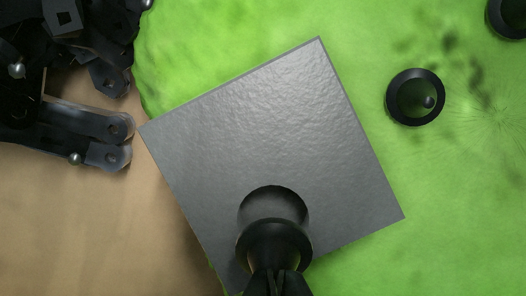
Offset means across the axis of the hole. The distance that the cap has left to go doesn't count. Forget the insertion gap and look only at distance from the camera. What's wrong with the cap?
Too close to the camera.
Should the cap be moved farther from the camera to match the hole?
Yes
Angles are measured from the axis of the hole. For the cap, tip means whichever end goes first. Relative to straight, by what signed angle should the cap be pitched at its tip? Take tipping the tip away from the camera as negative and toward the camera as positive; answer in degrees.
-19°
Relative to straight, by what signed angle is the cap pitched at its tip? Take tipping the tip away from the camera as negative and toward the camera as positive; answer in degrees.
+19°
